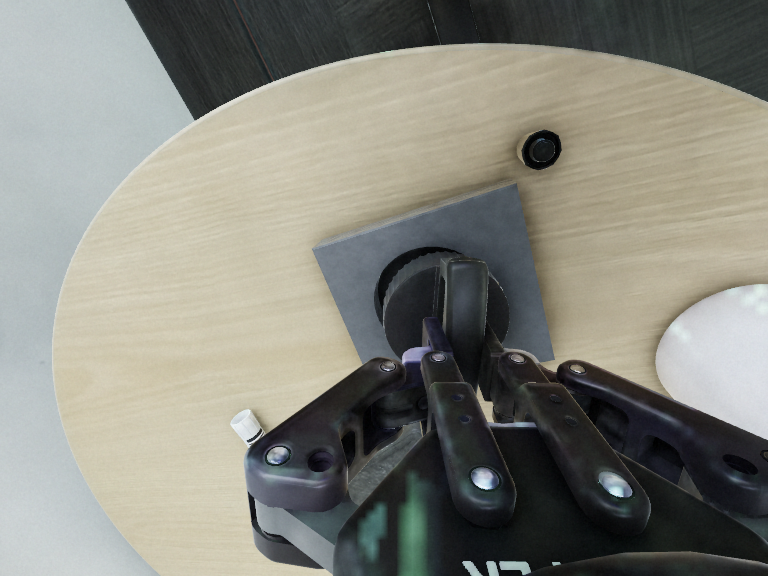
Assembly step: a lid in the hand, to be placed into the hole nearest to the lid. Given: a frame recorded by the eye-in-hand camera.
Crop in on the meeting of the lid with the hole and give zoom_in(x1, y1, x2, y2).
zoom_in(370, 170, 600, 400)
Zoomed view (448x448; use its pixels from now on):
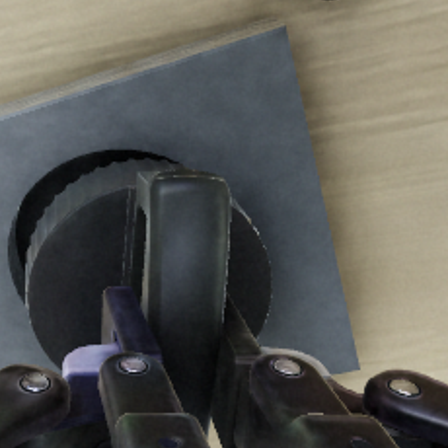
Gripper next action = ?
Tilt the lid's rear end 9 degrees left and 2 degrees away from the camera, pivoting on its leading end. Move the lid 5.5 mm left and 1.6 mm away from the camera. Then push it straight in.
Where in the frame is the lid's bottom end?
[138, 266]
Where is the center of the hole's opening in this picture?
[120, 260]
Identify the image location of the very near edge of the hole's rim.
[128, 149]
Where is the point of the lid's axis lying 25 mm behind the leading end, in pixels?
[151, 305]
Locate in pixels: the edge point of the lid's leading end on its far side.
[131, 363]
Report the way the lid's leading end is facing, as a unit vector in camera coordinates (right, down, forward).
[0.01, -0.38, 0.93]
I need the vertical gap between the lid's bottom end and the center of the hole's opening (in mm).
6.4
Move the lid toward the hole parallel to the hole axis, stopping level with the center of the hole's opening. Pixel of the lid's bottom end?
[138, 257]
